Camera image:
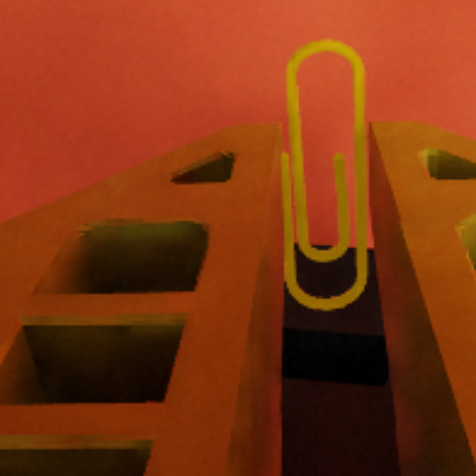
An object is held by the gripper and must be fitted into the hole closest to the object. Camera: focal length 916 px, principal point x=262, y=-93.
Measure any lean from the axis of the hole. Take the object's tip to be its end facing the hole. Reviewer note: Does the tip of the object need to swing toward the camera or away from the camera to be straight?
The tip needs to swing 8° away from the camera.
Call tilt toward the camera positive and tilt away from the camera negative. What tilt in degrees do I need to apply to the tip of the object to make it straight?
-8°
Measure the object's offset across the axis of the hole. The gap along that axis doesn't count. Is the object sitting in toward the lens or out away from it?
in
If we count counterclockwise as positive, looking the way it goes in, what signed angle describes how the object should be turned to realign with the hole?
-9°
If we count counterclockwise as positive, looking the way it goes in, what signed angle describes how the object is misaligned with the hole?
9°
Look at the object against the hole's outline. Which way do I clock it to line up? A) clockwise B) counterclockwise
A
